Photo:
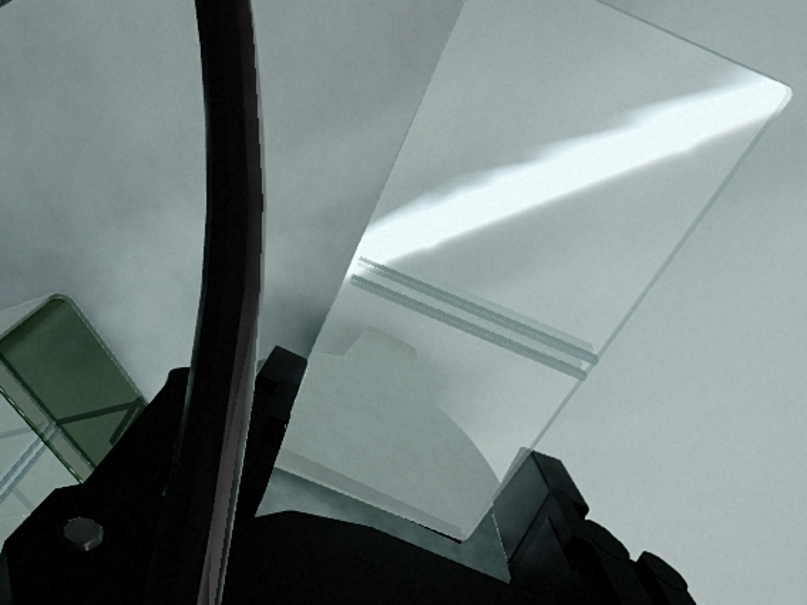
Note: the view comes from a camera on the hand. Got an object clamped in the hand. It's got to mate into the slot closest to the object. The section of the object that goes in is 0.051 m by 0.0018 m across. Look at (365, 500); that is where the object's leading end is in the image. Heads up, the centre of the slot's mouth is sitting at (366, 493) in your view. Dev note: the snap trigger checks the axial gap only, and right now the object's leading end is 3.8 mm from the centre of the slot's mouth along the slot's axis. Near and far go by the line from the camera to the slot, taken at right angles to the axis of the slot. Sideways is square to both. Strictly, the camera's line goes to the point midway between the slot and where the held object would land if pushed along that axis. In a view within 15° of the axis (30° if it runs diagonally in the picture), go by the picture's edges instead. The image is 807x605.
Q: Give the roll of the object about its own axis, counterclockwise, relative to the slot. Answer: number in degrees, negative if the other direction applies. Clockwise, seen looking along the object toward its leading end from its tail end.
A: -1
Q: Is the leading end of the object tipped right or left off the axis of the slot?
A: Right
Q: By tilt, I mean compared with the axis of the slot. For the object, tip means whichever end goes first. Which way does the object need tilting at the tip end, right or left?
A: Left
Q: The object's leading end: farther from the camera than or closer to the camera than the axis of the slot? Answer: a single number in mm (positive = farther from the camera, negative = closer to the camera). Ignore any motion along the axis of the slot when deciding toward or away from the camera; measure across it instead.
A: -5.2
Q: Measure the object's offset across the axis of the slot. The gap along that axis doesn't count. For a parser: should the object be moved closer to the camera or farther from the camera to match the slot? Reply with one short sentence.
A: It should be moved farther from the camera.
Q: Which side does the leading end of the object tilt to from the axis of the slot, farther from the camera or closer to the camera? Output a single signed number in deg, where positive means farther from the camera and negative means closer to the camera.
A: -3
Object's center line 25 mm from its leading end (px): (408, 425)
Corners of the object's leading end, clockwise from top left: (267, 457), (463, 536), (463, 543), (264, 463)
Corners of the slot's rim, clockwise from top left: (270, 441), (461, 528), (461, 544), (265, 455)
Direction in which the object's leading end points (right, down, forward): [-0.36, 0.82, 0.44]
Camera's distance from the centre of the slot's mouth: 14.8 cm
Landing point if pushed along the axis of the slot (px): (358, 508)
